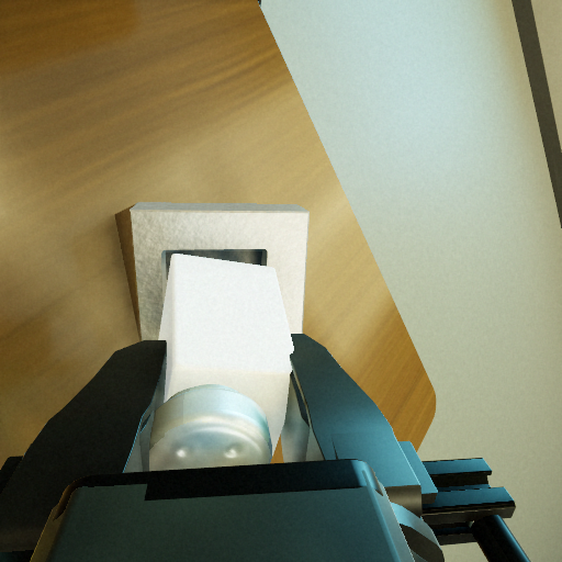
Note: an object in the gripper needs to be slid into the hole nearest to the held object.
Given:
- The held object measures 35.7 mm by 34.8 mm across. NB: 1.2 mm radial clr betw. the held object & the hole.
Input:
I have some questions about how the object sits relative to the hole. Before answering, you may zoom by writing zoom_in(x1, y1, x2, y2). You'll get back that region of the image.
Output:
zoom_in(100, 210, 400, 510)
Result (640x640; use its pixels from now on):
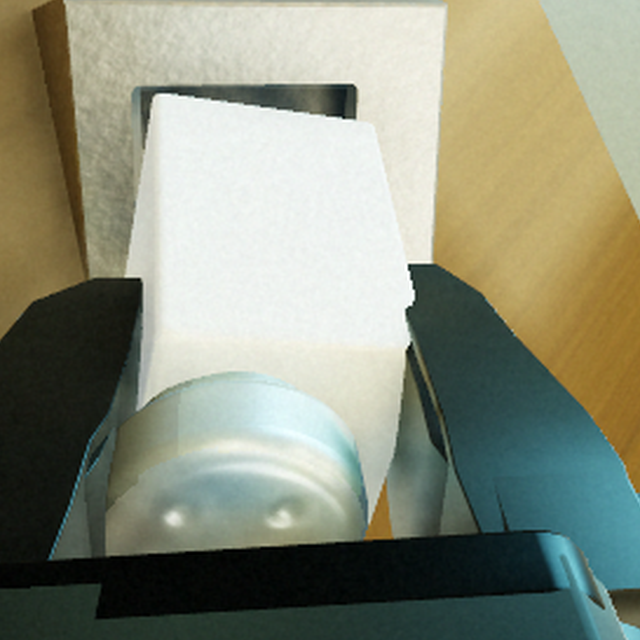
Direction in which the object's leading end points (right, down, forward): [-0.18, -0.44, 0.88]
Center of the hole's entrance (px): [246, 189]
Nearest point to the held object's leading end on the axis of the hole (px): [247, 201]

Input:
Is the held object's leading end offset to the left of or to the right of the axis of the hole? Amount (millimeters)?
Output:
0.1 mm right

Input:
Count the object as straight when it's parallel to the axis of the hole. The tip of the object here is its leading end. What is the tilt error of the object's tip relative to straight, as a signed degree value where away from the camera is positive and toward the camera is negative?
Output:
-8°

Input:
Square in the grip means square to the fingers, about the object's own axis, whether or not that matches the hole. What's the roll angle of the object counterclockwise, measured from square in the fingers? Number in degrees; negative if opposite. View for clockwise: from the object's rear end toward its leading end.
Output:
-9
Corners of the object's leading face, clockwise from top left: [148, 88], [374, 121], [331, 295], [125, 278]
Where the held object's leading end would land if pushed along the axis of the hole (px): [247, 188]
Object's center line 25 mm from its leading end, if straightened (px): [252, 268]
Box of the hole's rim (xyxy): [125, 83, 357, 291]
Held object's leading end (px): [247, 200]
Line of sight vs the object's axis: 30°
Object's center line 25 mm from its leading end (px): [253, 289]

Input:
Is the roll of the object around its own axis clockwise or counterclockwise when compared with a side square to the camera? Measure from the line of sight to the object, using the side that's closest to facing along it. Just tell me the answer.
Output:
Clockwise

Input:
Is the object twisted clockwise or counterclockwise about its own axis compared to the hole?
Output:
Clockwise

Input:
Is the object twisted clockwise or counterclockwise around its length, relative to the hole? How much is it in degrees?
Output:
10° clockwise
